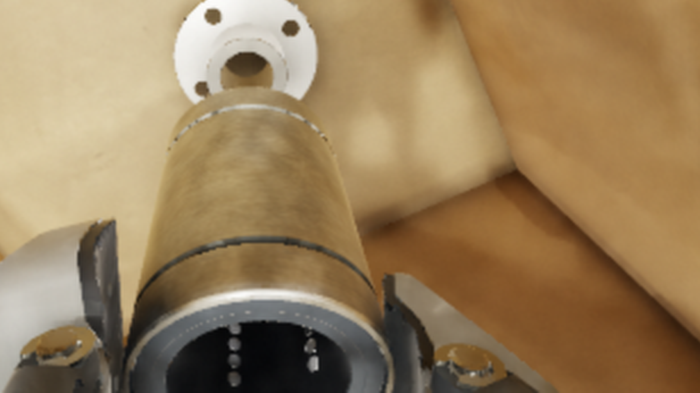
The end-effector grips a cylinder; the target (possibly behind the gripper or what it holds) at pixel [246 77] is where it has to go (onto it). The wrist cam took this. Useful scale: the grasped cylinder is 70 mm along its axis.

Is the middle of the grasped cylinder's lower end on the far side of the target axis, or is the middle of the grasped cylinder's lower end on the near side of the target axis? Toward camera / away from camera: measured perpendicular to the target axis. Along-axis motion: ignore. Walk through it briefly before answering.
Leading end at (249, 157), target at (246, 77)
Gap along the axis ≈ 23.8 mm
Pushed straight on, it lands at (247, 124)
Its miss has a component of 46.9 px to the far side
Scale that way ≈ 2.63 px/mm
Offset = 46.9 / 2.63 = 17.8 mm
Answer: far side
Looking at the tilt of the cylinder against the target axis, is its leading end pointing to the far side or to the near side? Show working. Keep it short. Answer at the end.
Leading end at (249, 157)
50 mm back along its center line: (255, 295)
If it were straight, that would be at (254, 272)
The difference has a component of 24.4 px to the far side
At about 3.67 px/mm, that's 24.4 / 3.67 = 6.6 mm
Its tail end leans asin(6.6 / 50) = 8° that way, so its leading end points to the near side
Answer: near side
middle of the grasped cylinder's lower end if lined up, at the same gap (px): (248, 105)
